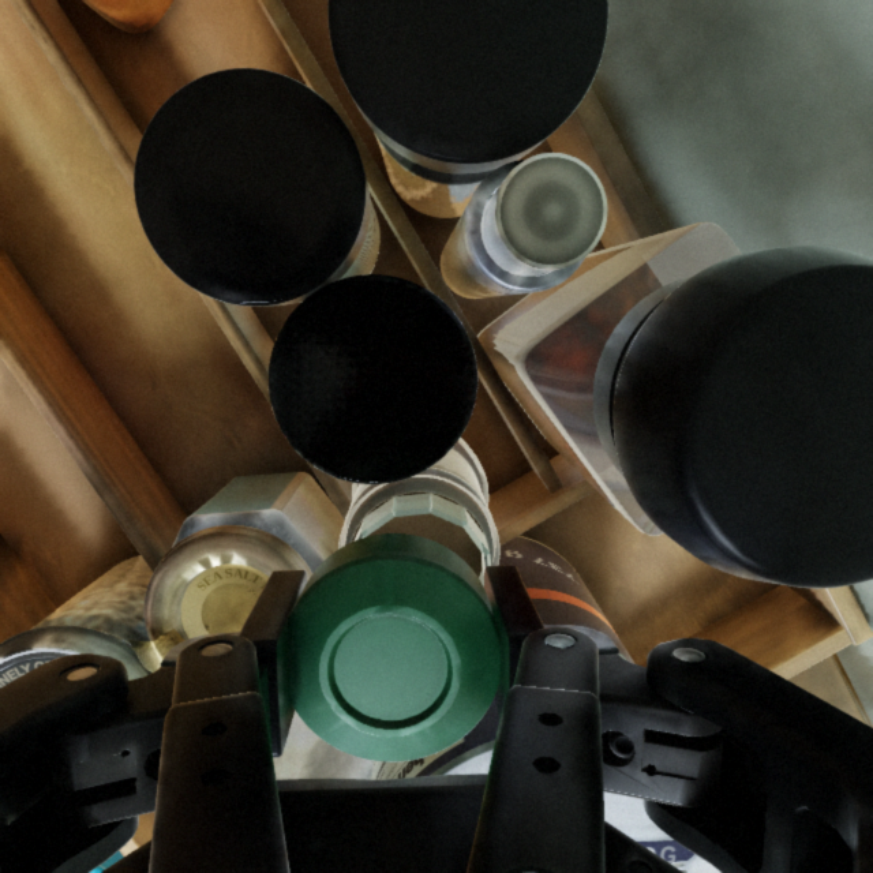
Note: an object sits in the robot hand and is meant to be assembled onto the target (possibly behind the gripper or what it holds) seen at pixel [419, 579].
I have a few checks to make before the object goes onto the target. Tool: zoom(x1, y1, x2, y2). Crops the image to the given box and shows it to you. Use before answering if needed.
zoom(220, 500, 520, 800)
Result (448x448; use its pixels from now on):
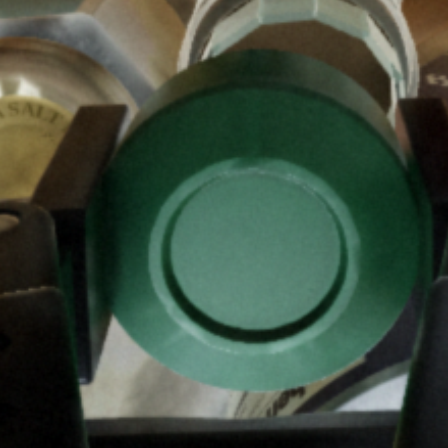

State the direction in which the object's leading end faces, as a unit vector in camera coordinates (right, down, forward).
[-0.02, -0.18, 0.98]

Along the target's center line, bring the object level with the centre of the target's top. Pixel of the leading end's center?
[264, 130]

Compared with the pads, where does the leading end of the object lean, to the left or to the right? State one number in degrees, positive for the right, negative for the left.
2

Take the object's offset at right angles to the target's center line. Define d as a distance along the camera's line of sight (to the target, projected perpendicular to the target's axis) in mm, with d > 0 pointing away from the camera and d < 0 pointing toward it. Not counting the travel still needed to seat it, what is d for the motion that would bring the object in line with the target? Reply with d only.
-2.0

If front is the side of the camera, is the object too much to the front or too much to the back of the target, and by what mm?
Too much to the back, 2.0 mm.

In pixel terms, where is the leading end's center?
[261, 189]

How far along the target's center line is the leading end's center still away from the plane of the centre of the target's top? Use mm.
20.9 mm

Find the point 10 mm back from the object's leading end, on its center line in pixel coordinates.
[258, 223]

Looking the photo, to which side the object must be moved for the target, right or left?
Right

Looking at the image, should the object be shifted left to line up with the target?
No

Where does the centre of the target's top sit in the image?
[298, 118]
